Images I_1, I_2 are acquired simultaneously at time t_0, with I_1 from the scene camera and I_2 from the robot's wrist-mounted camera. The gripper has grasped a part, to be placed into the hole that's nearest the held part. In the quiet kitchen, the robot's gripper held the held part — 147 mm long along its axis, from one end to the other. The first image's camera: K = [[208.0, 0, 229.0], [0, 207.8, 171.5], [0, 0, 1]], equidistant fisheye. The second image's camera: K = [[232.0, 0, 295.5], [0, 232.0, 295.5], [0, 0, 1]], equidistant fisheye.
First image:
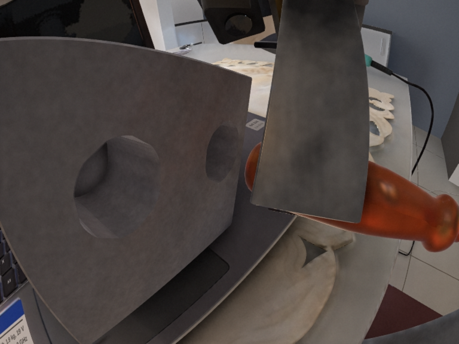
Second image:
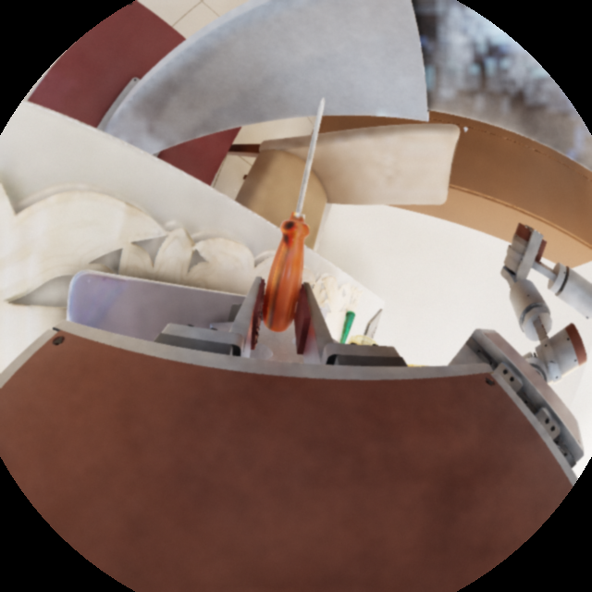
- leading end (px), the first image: x=250, y=163
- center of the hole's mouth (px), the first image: x=223, y=152
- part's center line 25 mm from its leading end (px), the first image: x=334, y=188
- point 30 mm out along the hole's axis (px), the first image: x=303, y=174
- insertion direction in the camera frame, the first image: [-0.87, -0.27, 0.41]
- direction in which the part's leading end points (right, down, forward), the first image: [-0.87, -0.28, 0.41]
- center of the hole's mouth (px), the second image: x=253, y=350
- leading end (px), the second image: x=275, y=329
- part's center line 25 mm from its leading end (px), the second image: x=282, y=290
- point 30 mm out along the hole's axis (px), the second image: x=260, y=306
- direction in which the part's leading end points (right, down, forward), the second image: [-0.20, 0.95, 0.26]
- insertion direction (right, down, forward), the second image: [-0.20, 0.94, 0.27]
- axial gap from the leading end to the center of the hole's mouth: 15 mm
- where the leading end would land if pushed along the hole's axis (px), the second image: x=271, y=350
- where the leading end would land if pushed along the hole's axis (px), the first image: x=207, y=151
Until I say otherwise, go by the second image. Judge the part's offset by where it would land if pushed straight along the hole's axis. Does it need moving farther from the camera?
No.
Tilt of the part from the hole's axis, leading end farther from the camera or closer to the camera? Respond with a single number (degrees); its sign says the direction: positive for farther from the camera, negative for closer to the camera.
-0.6
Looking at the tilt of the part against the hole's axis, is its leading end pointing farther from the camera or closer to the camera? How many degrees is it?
0.6 deg closer
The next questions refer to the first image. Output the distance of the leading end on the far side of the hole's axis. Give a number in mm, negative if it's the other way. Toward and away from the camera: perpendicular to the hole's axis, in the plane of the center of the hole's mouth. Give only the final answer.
-12
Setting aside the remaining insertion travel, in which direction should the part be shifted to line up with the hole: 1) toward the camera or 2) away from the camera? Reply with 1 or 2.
2
